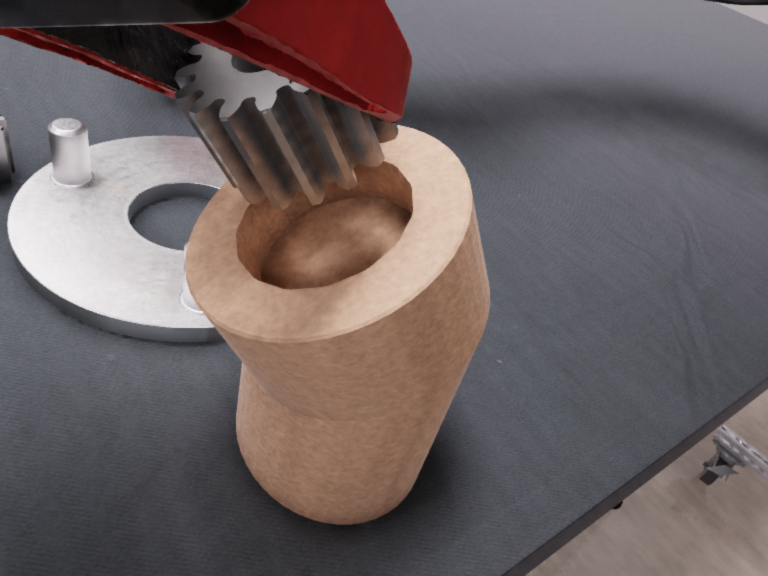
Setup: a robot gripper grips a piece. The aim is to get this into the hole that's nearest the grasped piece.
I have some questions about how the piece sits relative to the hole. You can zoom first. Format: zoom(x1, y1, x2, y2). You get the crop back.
zoom(190, 30, 510, 350)
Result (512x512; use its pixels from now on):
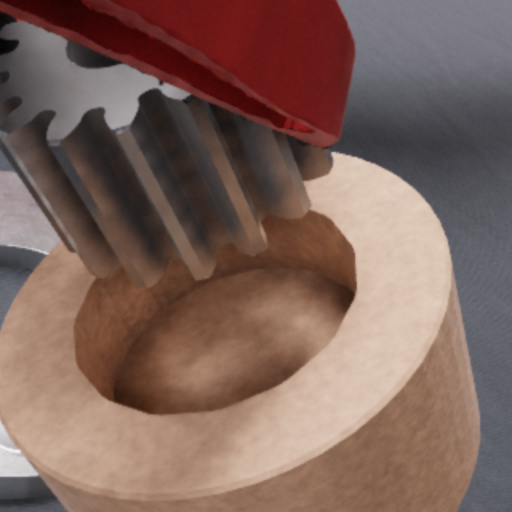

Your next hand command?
Tilt the piece's tail end 3° to the right, pivoting on its leading end. Shift the piece 5 mm to the left and 12 mm toward the viewer. Then slide it straight in.

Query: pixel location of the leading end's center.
(196, 181)

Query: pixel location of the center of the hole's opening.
(212, 297)

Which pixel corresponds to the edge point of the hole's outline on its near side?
(253, 397)

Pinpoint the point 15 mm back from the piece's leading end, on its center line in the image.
(155, 97)

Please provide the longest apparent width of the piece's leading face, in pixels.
290 px

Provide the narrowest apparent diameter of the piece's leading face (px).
174 px

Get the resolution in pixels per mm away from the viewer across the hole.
4.4

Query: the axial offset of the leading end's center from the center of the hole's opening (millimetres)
12 mm

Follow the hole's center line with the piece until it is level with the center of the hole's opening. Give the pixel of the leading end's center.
(221, 240)

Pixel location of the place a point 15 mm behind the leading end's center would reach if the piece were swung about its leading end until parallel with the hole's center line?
(159, 93)
